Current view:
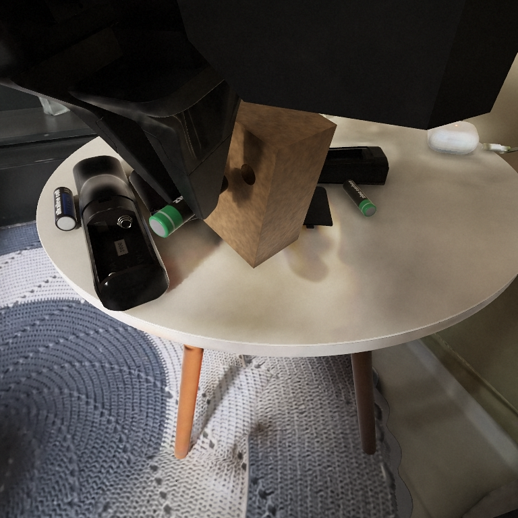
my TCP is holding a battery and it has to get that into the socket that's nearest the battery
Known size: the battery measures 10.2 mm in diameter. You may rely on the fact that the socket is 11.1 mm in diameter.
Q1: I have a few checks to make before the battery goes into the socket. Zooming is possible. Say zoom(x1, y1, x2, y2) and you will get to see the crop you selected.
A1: zoom(150, 130, 290, 270)
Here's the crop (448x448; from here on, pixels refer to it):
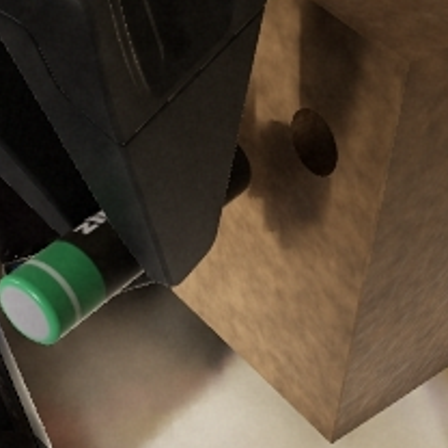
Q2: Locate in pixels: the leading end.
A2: x=230, y=158
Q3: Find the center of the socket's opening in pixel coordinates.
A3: x=313, y=142
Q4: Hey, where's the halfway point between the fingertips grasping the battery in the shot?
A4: x=159, y=248
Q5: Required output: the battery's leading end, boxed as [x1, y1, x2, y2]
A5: [205, 128, 257, 188]
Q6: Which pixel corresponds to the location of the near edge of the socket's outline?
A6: x=333, y=134
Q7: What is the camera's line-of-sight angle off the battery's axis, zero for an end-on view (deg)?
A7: 48.3
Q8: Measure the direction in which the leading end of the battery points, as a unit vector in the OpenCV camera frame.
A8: [0.53, -0.60, 0.60]
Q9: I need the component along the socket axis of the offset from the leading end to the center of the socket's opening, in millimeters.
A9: 13.0
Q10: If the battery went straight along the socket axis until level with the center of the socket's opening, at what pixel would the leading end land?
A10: x=294, y=131
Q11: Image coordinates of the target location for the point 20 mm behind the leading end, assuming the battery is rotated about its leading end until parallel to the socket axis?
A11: x=122, y=206
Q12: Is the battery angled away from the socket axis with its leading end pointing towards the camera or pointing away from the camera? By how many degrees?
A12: 11.4 deg away
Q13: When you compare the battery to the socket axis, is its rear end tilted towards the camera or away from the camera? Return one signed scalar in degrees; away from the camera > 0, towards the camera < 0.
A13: -11.4
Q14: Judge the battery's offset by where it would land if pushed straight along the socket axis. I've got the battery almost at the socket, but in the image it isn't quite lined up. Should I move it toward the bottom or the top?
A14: bottom
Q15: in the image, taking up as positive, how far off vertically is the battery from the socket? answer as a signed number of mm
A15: +2.9 mm
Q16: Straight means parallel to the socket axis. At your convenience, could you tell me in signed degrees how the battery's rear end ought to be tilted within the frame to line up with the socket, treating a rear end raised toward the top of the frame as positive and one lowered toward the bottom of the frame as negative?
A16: +9.6°
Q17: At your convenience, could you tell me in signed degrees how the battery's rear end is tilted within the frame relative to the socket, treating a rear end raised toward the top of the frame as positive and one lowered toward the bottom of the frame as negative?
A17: -9.6°
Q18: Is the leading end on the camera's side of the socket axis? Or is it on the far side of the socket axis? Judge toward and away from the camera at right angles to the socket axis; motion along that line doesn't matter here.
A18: Far side
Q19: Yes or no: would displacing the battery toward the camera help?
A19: Yes
